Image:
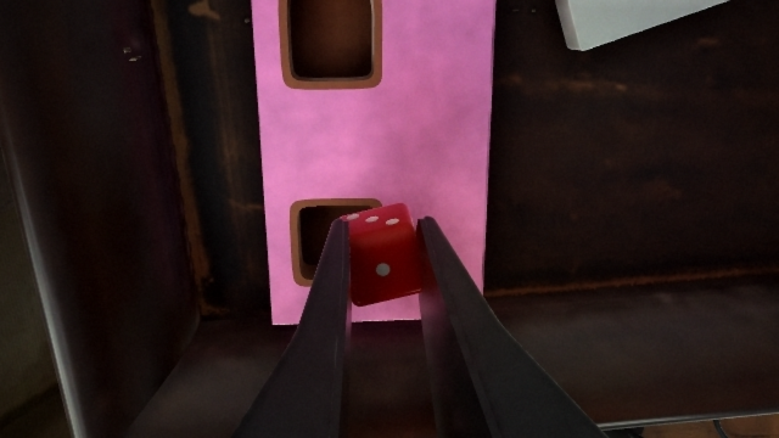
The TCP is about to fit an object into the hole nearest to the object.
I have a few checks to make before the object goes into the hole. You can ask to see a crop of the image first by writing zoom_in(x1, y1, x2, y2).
zoom_in(200, 60, 470, 330)
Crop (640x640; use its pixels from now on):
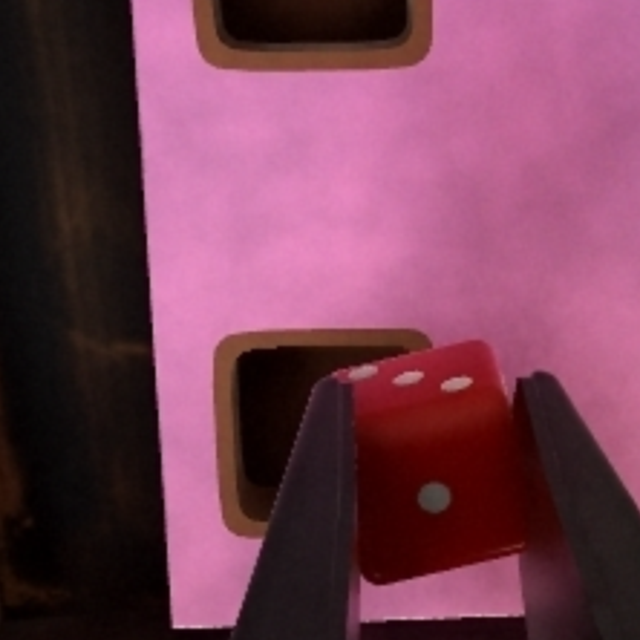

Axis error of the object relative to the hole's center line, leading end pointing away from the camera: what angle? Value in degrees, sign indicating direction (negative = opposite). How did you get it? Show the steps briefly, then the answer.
If it were straight, the object would be seen about 19° from end-on
It's seen about 23° from end-on
Its tail end leans 23 - 19 = 4° farther from the camera, so its leading end points closer to the camera
Answer: -4

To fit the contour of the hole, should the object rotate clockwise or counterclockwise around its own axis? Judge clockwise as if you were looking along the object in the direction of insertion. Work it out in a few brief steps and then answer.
Across its leading end, its midline runs from [342, 443] to [505, 405]
Matched to the hole, that would run from [340, 426] to [507, 422]
So it's rolled about 13° counterclockwise
Answer: clockwise

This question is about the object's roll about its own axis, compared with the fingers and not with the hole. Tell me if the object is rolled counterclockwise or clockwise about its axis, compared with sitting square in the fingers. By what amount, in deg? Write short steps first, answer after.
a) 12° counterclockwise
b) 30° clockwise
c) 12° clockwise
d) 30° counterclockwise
Across its leading end, its midline runs from [342, 443] to [505, 405]
Square in the fingers, that would run from [340, 427] to [507, 421]
So it's rolled about 12° counterclockwise
Answer: a

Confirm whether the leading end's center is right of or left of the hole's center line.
right

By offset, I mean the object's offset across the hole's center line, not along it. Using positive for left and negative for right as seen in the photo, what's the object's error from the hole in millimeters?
-8.8 mm

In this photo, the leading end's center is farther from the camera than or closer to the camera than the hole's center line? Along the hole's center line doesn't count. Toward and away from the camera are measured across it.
closer

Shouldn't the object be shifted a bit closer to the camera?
No

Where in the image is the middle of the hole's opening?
[326, 435]

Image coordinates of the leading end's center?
[424, 424]

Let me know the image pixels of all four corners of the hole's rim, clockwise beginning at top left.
[229, 348], [418, 343], [420, 517], [237, 524]

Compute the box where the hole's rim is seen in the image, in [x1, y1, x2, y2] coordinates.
[229, 343, 420, 524]

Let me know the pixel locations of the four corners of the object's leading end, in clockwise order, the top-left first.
[321, 369], [488, 329], [522, 478], [362, 516]

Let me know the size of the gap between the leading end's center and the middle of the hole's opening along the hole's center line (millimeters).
10.0 mm

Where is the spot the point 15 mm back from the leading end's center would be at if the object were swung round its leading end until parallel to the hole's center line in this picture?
[436, 487]

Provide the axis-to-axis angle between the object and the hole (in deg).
3°
